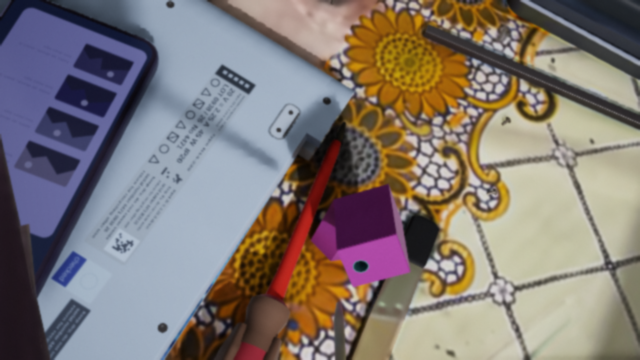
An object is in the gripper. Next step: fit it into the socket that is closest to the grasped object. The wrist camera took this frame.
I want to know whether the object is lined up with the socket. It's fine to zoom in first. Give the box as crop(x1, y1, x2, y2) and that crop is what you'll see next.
crop(270, 220, 410, 360)
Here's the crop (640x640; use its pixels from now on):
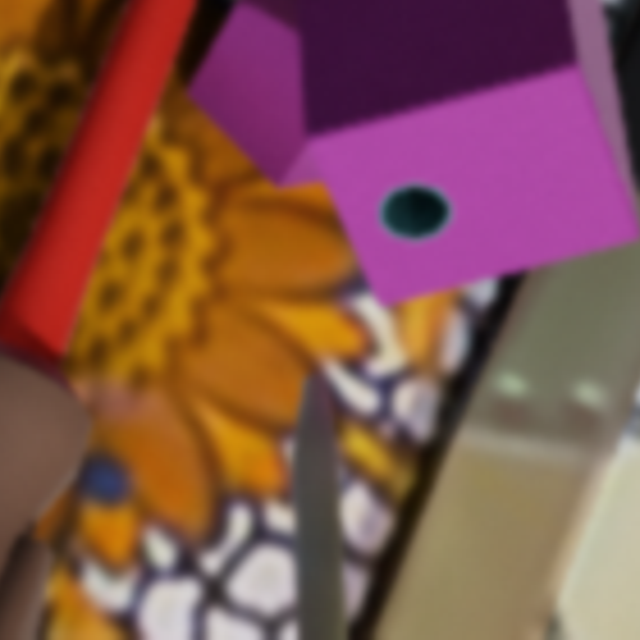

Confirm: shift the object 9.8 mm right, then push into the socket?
Not yet. Tilt the object's back end 10° away from the camera, pivoting on its leading end. Then make that move, and slide it straight in.
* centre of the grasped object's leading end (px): [313, 376]
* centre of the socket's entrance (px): [415, 212]
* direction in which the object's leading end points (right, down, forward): [0.00, -0.42, 0.91]
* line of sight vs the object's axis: 34°
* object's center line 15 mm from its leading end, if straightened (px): [321, 508]
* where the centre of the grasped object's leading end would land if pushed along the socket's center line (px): [305, 217]
